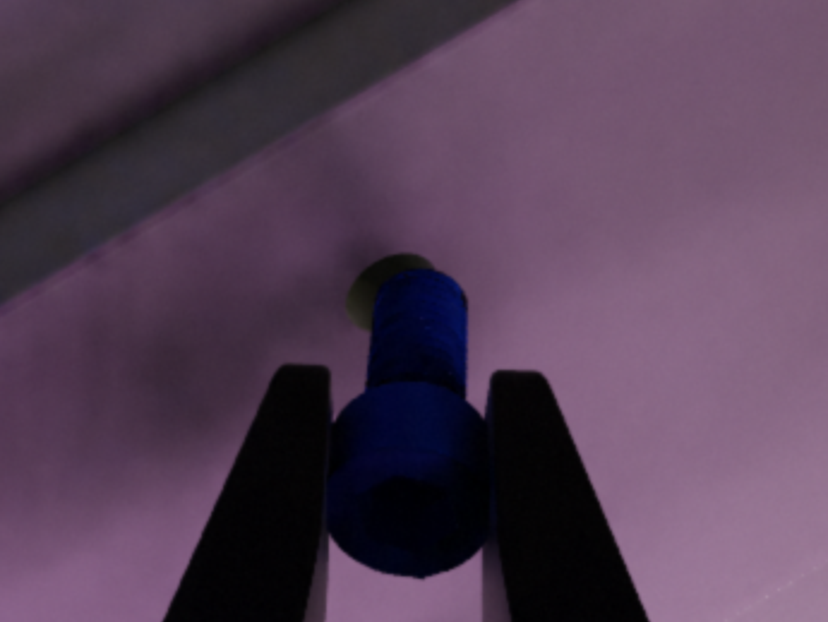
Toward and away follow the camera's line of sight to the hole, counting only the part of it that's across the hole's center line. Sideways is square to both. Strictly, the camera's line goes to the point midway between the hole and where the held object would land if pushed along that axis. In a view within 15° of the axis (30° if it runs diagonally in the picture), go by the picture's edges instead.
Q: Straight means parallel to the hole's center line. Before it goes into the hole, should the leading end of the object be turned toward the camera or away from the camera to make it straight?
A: toward
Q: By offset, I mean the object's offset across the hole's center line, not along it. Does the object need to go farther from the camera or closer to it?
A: Farther from the camera, by 2.9 mm.
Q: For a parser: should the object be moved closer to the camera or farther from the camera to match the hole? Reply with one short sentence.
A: It should be moved farther from the camera.
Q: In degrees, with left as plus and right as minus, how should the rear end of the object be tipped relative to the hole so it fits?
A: -20°
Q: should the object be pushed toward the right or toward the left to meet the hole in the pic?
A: toward the left
